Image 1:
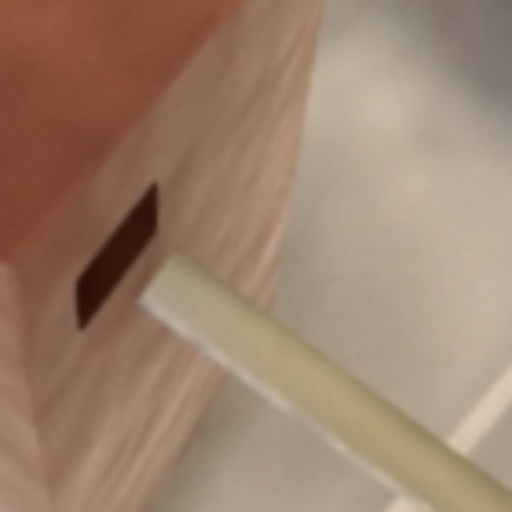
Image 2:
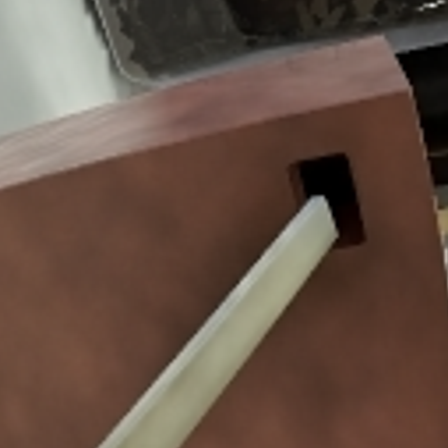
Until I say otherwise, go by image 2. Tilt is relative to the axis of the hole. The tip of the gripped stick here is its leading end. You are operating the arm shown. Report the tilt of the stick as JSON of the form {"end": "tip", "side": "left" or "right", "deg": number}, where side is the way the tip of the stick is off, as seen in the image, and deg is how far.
{"end": "tip", "side": "right", "deg": 19}

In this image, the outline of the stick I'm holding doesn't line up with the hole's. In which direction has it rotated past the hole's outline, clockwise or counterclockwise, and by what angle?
Counterclockwise, 6°.

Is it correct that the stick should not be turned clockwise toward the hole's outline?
No

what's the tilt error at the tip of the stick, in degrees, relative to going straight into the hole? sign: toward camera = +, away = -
+8°
